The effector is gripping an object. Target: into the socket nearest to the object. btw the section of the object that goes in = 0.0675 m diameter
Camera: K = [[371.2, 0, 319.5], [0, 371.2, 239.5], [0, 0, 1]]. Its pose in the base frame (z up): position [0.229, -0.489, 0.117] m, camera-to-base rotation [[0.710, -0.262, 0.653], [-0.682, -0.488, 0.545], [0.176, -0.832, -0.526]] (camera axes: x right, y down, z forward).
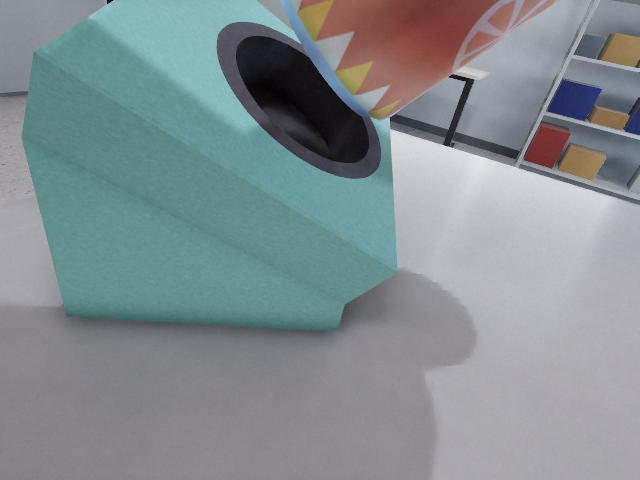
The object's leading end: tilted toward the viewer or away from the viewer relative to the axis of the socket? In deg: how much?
10° toward
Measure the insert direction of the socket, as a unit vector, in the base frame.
[-0.15, 0.51, -0.85]
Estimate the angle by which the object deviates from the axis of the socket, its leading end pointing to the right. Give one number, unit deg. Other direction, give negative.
-13
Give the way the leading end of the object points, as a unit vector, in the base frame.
[-0.39, 0.55, -0.74]
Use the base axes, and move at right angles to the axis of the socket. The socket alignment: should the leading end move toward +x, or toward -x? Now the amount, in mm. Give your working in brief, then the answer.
Move to the right ≈ 5.2 mm, along [0.56, -0.66, -0.50]
Move away from the viewer ≈ 0.6 mm, along [0.82, 0.54, 0.19]
x: 5.2 × 0.56 + 0.6 × 0.82 = 3.4 mm
=> 3.4 mm +x
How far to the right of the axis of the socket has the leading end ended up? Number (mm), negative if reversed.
-5.2
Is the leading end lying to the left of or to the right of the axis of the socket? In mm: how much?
5.2 mm left
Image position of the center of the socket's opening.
(309, 98)
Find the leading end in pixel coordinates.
(325, 55)
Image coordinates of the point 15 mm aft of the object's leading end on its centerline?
(357, 29)
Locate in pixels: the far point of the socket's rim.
(328, 73)
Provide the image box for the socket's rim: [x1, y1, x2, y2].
[236, 35, 369, 162]
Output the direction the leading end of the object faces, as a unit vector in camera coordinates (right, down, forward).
[-0.78, 0.45, 0.43]
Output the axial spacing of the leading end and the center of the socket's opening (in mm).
17.9
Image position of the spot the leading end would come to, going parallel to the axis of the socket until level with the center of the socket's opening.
(299, 90)
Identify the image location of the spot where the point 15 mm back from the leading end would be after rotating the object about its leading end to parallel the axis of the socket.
(350, 23)
